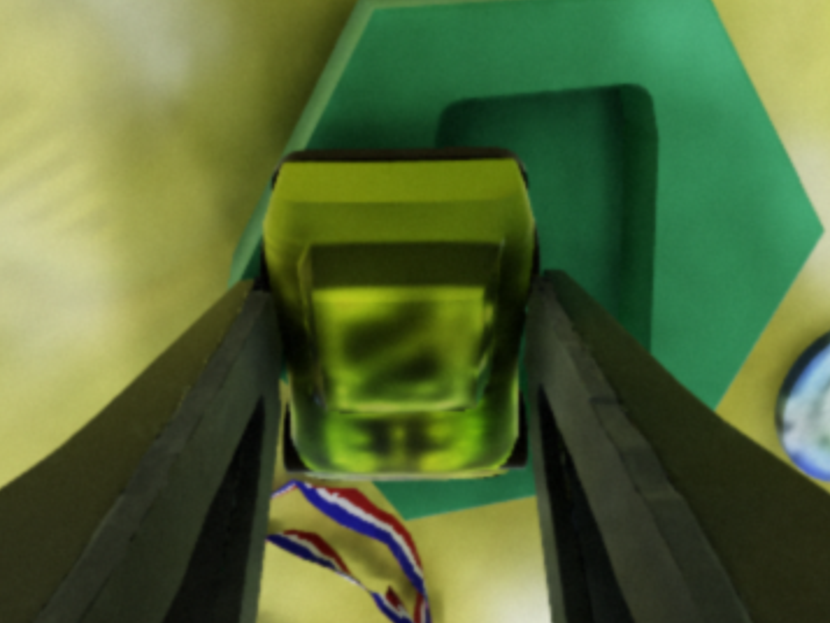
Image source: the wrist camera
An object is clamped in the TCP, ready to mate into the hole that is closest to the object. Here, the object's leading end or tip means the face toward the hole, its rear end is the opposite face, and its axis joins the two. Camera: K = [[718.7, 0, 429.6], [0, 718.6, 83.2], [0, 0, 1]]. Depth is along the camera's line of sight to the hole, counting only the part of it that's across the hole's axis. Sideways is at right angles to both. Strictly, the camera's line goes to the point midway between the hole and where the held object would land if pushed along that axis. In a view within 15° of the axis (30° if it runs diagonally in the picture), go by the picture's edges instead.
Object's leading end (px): (404, 319)
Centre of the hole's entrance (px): (548, 270)
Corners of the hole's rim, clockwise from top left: (428, 101), (661, 80), (648, 410), (443, 446)
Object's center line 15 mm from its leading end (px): (402, 402)
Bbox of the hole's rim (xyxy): [428, 80, 661, 446]
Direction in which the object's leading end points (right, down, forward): [-0.02, -0.40, 0.92]
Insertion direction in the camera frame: [-0.19, -0.23, 0.95]
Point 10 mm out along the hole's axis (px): (571, 302)
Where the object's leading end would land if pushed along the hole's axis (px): (396, 290)
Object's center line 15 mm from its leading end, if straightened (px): (423, 384)
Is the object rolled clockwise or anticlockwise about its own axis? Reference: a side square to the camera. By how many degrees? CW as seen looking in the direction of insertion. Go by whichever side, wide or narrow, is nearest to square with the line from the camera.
Anticlockwise, 2°
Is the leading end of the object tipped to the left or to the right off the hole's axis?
Right
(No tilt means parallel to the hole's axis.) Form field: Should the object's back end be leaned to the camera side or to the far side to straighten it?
The back end should be leaned 5° to the camera side.
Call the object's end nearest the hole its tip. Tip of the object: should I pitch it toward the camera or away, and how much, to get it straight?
Away, 5°
